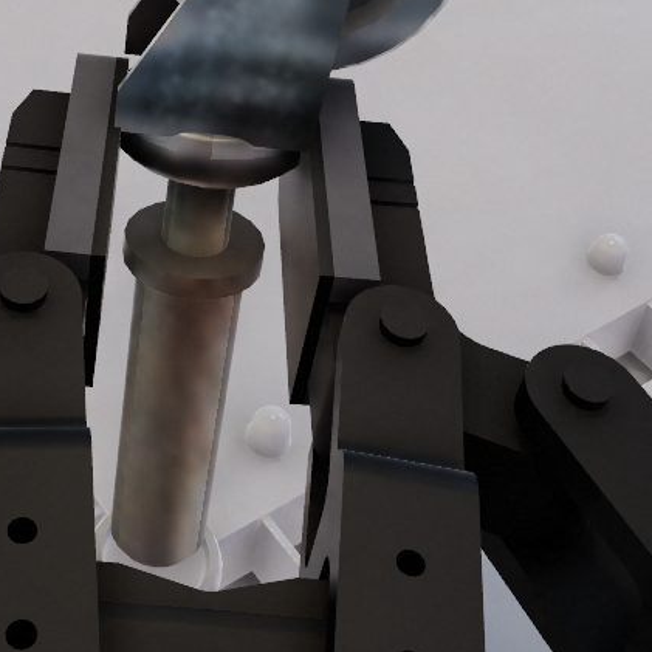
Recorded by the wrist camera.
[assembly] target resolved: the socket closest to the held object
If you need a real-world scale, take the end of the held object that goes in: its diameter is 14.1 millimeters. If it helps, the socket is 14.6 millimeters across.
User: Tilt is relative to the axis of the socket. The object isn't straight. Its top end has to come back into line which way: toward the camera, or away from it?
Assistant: toward
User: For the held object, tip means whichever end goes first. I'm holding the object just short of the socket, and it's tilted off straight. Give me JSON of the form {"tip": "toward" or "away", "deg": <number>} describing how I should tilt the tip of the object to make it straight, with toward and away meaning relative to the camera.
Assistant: {"tip": "away", "deg": 14}
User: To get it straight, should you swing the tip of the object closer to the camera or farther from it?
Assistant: farther
